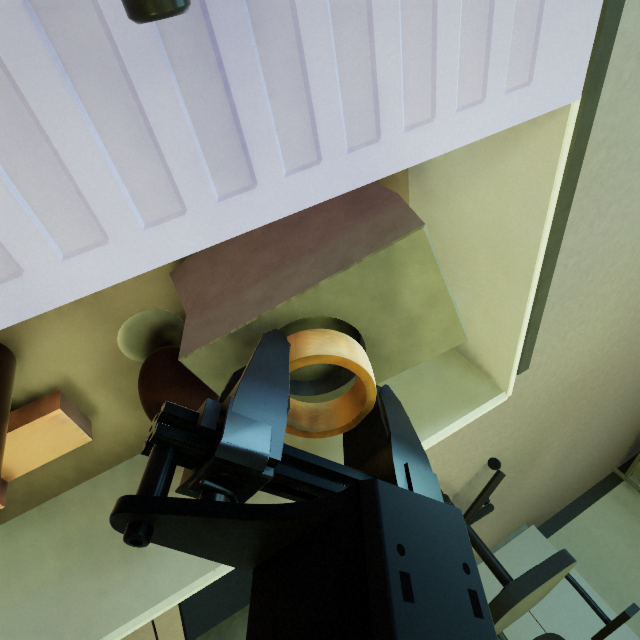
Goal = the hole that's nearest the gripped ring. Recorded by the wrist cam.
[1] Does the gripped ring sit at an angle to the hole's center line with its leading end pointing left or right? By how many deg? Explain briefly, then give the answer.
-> Leading end at [316, 371]
10 mm back along its center line: [318, 390]
If it were straight, that would be at [320, 391]
The difference has a component of 2.0 px left
At about 2.81 px/mm, that's 2.0 / 2.81 = 0.7 mm
Its rear end leans asin(0.7 / 10) = 4° that way, so its leading end points right
Answer: 4° right

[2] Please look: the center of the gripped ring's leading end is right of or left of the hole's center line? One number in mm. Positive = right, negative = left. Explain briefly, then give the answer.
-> Leading end at [316, 371], hole at [314, 359]
Gap along the axis ≈ 7.5 mm
Pushed straight in, it lands at [313, 358]
Its miss has a component of 0.1 px left
Scale that way ≈ 2.55 px/mm
Offset = 0.1 / 2.55 = 0.0 mm
Answer: 0.0

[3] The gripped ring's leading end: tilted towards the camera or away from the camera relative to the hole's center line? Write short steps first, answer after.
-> Leading end at [316, 371]
10 mm back along its center line: [318, 390]
If it were straight, that would be at [320, 391]
The difference has a component of 1.5 px towards the camera
At about 1.91 px/mm, that's 1.5 / 1.91 = 0.8 mm
Its rear end leans asin(0.8 / 10) = 5° that way, so its leading end points away from the camera
Answer: Away
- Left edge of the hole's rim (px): [261, 370]
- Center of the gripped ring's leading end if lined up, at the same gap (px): [316, 372]
